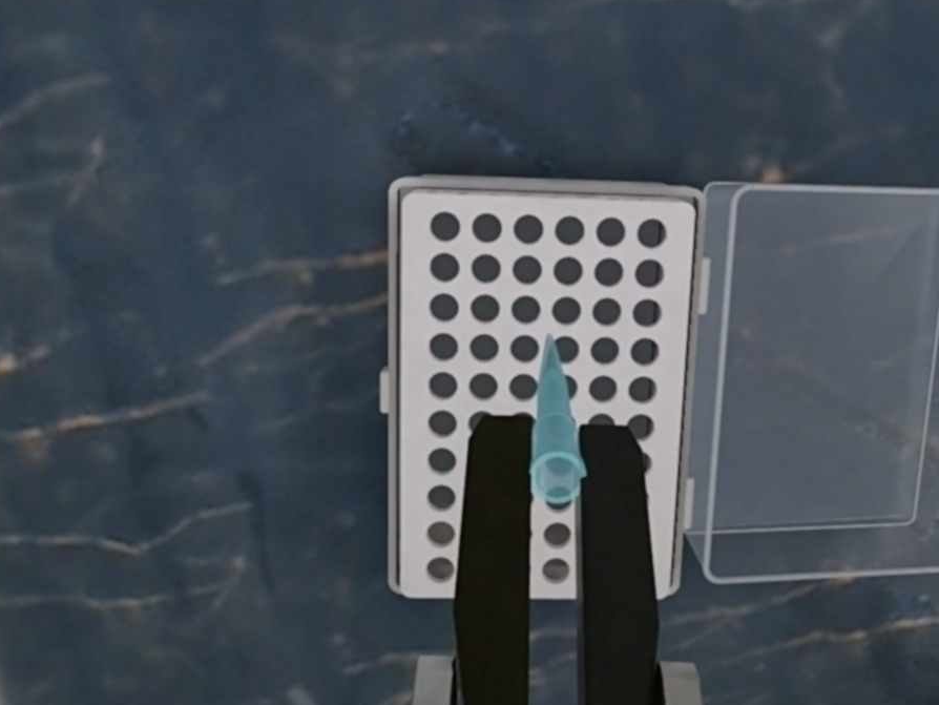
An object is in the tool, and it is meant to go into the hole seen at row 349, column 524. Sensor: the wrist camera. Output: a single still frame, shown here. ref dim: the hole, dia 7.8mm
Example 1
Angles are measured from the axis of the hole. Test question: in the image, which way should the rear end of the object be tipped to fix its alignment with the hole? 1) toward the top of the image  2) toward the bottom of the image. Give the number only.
1
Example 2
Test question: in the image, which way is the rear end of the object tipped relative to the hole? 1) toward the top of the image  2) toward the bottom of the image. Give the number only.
2
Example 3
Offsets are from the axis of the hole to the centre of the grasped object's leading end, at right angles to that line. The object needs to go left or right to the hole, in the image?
Left
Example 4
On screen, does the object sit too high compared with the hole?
Yes
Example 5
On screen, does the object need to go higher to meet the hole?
No
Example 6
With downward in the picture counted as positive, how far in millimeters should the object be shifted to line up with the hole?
+6.5 mm
